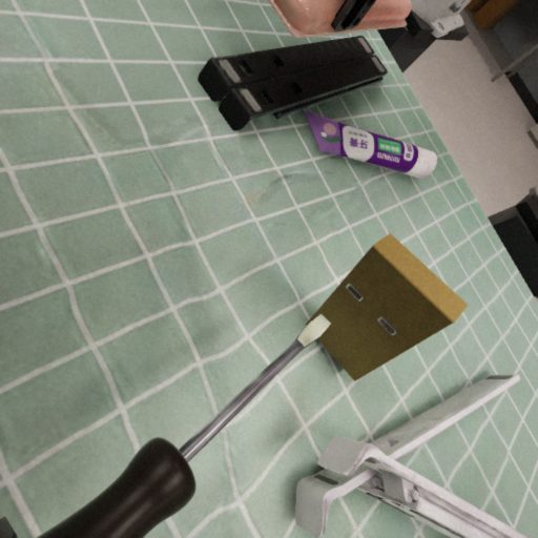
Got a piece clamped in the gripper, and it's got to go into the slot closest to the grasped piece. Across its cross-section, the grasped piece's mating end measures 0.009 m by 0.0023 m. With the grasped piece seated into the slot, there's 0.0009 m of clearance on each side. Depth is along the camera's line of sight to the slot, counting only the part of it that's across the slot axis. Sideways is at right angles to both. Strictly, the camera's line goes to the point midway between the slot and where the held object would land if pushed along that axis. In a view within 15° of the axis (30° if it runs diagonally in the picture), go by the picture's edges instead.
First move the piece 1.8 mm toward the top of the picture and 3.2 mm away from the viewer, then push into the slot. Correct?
No. Swing the piece's tail end 3.8 degrees toward the top of the picture and 6.3 degrees away from the viewer, pivoting on its leading end. Turn it 2.1 degrees clockwise, as seen from its tail end. Then make that move, and guide it straight in.

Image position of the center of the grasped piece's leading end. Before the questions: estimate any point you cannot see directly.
(325, 319)

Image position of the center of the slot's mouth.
(354, 292)

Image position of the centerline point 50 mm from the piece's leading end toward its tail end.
(268, 373)

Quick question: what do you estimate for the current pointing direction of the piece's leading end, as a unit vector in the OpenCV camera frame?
[0.64, -0.40, 0.66]

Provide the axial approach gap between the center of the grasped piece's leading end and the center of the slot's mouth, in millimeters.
33.2 mm

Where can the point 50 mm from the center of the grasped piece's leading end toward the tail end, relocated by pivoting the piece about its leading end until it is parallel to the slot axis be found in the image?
(260, 371)

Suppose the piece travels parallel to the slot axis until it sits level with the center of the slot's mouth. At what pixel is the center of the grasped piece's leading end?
(359, 292)
